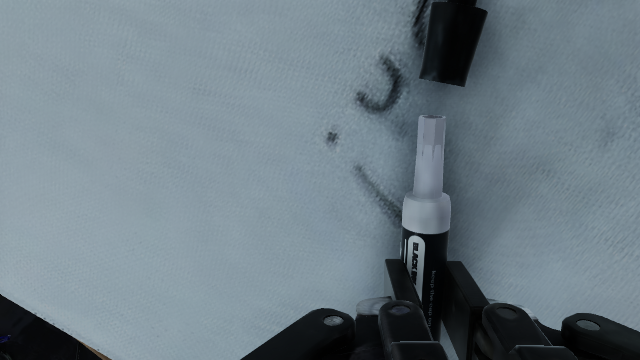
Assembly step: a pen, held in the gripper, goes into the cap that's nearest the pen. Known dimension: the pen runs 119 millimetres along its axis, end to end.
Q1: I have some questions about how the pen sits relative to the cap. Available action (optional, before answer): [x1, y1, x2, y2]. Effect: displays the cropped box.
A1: [360, 50, 510, 200]
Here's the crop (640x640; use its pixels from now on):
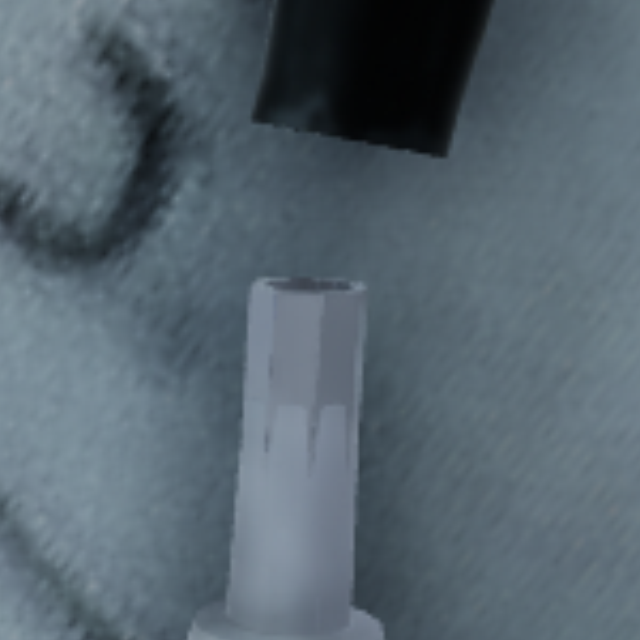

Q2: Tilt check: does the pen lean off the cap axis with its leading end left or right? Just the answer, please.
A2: Left

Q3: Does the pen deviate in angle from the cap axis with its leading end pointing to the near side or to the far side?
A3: Near side

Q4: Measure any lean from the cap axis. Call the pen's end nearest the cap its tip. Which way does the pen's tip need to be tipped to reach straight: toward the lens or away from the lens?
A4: Away from the lens, by 4°.
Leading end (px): [309, 285]
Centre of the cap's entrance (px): [347, 139]
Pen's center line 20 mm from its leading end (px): [293, 533]
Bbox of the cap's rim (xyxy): [282, 127, 413, 152]
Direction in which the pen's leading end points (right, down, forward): [-0.01, -0.96, -0.28]
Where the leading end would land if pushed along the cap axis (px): [345, 139]
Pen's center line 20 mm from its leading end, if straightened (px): [248, 531]
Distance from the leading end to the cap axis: 3.5 mm
